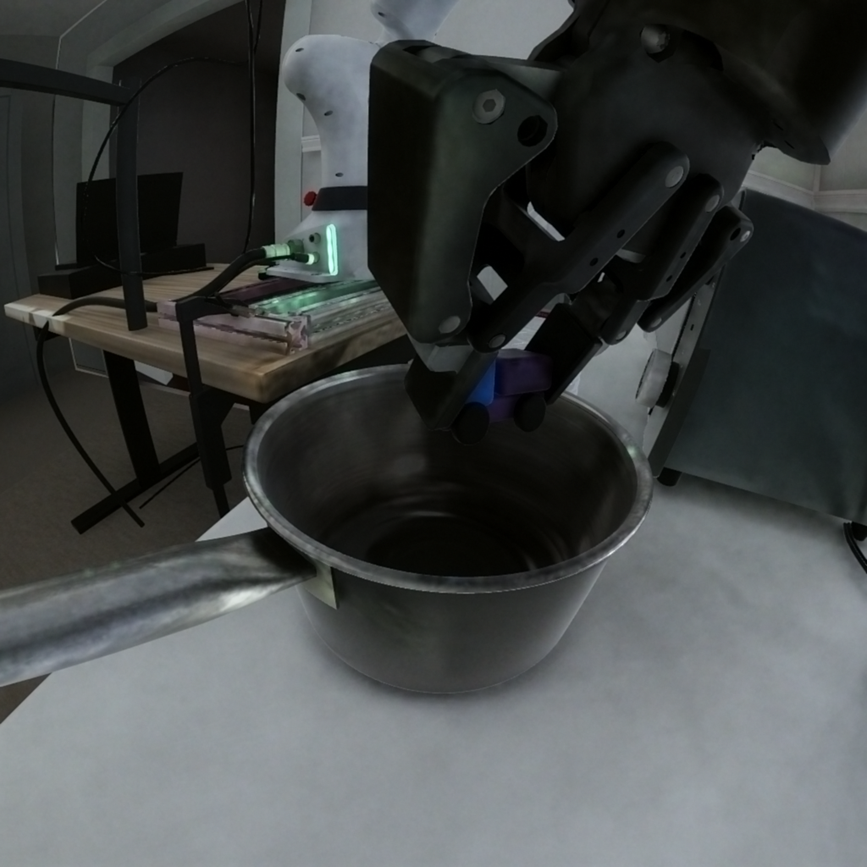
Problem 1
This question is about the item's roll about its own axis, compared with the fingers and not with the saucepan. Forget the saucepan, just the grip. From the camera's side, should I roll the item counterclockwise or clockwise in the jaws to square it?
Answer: counterclockwise

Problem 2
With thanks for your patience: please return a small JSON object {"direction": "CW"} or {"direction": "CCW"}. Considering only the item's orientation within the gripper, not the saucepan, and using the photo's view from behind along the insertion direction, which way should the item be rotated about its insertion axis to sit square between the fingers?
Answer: {"direction": "CCW"}

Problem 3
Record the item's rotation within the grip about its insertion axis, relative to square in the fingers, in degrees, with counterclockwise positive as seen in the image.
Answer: -3.7°

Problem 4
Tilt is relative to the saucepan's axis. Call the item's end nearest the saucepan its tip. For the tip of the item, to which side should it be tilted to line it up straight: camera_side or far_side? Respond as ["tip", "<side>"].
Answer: ["tip", "far_side"]

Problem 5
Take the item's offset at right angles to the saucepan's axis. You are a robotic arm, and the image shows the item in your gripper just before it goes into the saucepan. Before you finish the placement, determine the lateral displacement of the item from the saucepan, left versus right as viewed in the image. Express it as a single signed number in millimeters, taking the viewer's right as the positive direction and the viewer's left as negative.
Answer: +12 mm

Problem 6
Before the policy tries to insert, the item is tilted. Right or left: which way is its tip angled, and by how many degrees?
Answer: Right, 2.9 degrees

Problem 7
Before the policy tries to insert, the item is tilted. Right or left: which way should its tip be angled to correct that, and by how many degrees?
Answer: Left, 2.9 degrees

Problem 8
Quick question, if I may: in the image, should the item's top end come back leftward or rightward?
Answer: It should come back 2.9° rightward.
